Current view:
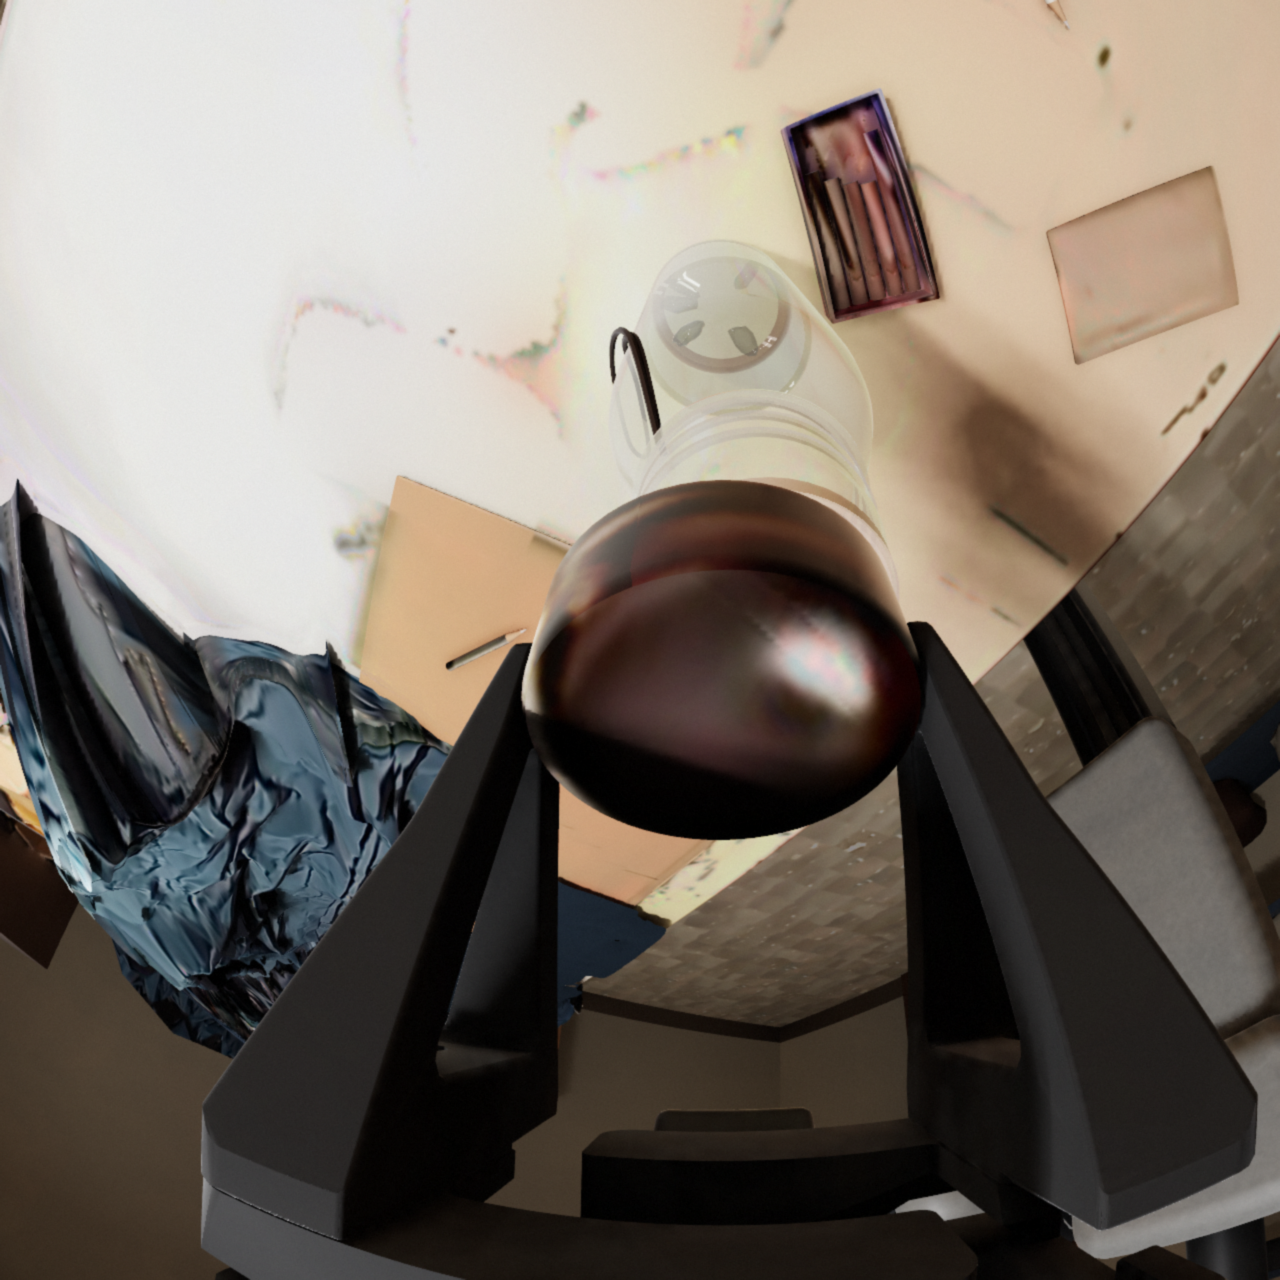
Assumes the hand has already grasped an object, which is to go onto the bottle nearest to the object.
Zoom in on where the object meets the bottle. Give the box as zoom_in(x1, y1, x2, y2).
zoom_in(270, 200, 1010, 940)
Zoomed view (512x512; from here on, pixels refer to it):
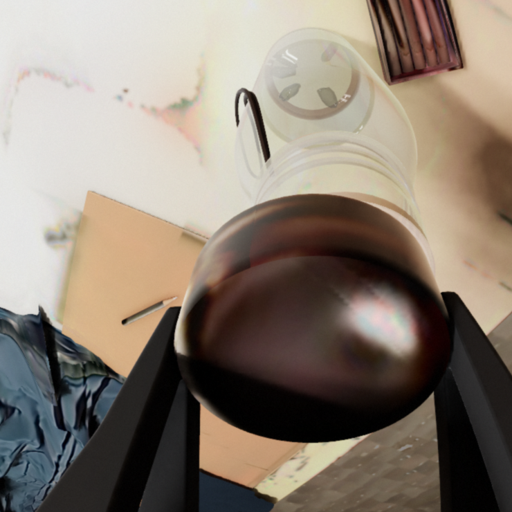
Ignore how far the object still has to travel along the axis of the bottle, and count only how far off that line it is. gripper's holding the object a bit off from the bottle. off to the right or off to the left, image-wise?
to the left
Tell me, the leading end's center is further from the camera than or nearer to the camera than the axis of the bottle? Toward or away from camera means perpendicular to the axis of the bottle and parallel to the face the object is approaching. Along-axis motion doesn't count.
Nearer
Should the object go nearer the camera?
No
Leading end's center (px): [311, 301]
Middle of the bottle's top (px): [343, 286]
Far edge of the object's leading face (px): [318, 379]
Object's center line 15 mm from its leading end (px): [313, 351]
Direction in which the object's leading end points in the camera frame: [0.07, -0.65, 0.75]
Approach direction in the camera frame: [0.08, -0.65, 0.75]
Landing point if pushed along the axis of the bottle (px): [311, 275]
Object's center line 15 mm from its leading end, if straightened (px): [312, 351]
